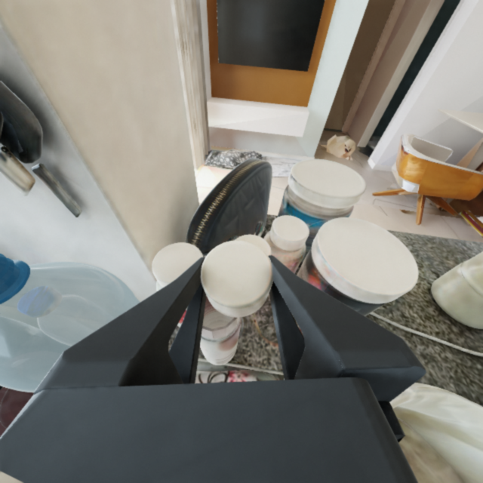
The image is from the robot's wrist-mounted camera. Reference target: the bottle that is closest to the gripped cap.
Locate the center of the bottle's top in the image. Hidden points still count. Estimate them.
[215, 303]
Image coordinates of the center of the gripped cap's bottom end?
[237, 284]
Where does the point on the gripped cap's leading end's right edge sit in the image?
[268, 283]
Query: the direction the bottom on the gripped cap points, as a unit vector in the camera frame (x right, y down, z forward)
[0.00, 0.56, 0.83]
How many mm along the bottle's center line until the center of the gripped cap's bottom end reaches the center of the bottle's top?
12.9 mm
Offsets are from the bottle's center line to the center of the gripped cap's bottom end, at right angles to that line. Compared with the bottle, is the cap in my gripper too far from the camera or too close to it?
It's too far from the camera.
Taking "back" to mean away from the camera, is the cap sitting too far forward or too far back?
too far back
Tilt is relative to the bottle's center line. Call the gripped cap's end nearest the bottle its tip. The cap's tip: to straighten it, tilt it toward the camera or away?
Toward, by 7°.
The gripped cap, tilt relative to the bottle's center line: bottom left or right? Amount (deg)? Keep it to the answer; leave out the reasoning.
Right, 3°
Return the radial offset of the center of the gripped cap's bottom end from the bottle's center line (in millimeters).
15.9 mm
